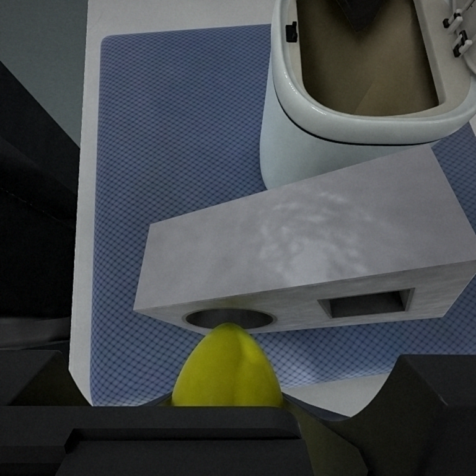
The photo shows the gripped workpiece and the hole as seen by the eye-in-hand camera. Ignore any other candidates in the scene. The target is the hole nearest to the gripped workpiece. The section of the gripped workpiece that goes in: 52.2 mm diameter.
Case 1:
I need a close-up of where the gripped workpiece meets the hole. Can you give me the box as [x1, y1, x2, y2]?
[170, 260, 320, 410]
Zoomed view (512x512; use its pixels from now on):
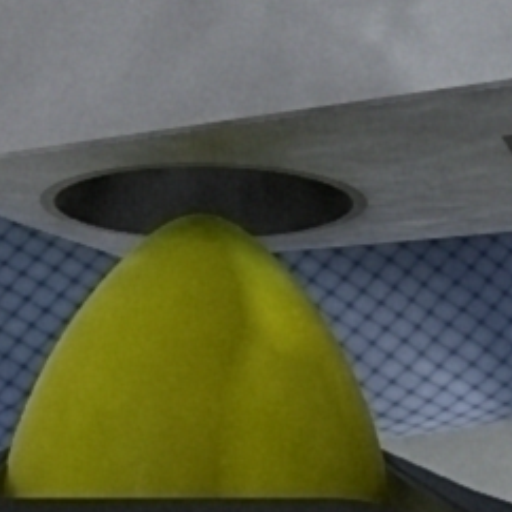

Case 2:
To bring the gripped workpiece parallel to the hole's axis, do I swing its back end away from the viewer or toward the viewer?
away

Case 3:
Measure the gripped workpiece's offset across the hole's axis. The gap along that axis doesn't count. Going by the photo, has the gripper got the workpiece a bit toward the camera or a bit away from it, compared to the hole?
A bit toward the camera, 3.6 mm.

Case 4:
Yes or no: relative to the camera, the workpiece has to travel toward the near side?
No

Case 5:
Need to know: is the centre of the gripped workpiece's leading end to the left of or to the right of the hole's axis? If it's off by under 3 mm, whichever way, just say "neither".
neither

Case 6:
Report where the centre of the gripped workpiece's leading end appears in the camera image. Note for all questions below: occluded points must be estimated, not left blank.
(201,219)

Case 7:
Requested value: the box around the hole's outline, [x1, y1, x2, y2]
[53, 167, 353, 238]

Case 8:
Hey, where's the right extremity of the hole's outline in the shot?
(352,209)

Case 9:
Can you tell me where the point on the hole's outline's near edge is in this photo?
(205,166)

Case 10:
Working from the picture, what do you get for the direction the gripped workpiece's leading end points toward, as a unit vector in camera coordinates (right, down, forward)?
[0.00, -0.76, 0.64]

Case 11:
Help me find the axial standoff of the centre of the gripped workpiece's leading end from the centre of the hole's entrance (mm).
2.8 mm

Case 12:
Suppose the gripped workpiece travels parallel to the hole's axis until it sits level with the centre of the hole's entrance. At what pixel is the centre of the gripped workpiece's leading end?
(201,202)
